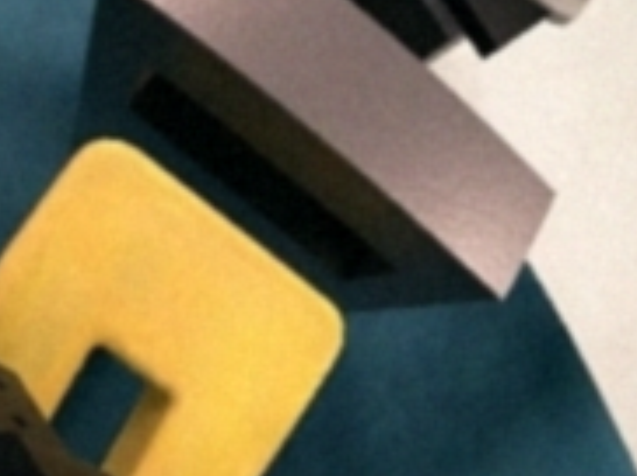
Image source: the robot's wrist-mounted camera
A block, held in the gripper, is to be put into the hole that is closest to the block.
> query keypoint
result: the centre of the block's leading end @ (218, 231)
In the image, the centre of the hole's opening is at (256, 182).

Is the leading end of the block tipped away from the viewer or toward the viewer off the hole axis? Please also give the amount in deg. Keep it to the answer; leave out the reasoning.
2.1 degrees toward

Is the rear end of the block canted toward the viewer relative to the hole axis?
No

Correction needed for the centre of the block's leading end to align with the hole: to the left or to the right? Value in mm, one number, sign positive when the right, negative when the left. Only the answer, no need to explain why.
0.3

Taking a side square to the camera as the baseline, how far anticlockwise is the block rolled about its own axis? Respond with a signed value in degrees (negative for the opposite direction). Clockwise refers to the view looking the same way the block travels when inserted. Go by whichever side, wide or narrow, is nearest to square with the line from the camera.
-11.0

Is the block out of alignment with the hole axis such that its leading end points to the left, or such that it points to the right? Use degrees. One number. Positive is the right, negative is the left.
-1.3

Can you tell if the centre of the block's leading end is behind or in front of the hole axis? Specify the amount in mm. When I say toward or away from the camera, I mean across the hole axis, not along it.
Hard to tell from this view: probably between 3.0 mm in front and 7.0 mm behind. I'd look again from closer, or from another side.

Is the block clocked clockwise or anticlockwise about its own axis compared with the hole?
Clockwise

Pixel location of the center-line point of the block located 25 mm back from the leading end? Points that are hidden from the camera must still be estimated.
(155, 319)

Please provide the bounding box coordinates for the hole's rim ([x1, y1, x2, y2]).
[126, 61, 401, 282]

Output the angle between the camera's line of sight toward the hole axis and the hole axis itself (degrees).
69.2

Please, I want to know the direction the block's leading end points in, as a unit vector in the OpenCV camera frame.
[0.58, -0.80, 0.16]

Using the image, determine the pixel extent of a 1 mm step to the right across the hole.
4.3

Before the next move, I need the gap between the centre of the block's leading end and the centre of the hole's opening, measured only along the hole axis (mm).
14.9

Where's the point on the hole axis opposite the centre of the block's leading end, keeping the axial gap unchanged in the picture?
(219, 231)

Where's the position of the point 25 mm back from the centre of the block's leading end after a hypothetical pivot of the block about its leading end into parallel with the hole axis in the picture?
(153, 318)

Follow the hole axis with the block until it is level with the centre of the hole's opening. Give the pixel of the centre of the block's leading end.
(255, 182)
